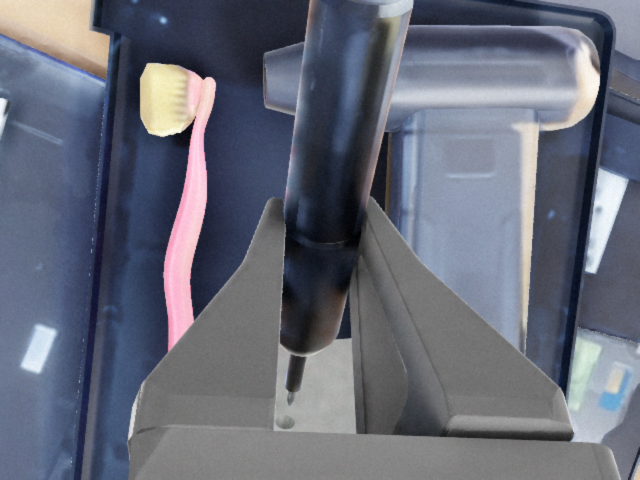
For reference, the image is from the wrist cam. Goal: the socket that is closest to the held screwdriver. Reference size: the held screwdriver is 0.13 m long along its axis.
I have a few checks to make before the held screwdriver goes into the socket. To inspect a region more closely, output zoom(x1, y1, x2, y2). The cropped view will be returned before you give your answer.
zoom(220, 290, 370, 440)
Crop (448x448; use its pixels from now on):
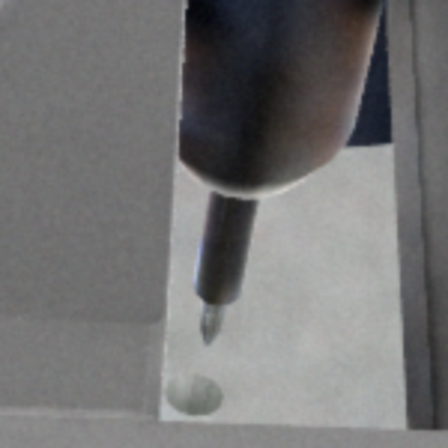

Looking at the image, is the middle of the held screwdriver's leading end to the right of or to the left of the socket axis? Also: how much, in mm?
0.5 mm right

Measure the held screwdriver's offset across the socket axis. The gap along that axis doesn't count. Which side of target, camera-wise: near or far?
Far.

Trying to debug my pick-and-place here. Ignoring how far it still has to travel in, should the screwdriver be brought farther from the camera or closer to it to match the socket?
Closer

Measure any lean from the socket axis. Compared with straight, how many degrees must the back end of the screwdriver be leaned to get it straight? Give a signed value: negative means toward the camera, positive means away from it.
+13.8°

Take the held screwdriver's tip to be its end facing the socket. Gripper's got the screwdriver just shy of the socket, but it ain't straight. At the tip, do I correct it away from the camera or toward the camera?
Toward

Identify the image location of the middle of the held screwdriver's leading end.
(208, 342)

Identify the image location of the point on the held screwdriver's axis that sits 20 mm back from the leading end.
(229, 222)

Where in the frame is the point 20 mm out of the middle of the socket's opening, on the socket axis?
(221, 241)

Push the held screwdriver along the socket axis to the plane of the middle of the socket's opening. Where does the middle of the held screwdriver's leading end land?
(201, 381)

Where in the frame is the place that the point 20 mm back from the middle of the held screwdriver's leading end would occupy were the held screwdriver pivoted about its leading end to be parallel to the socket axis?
(236, 186)
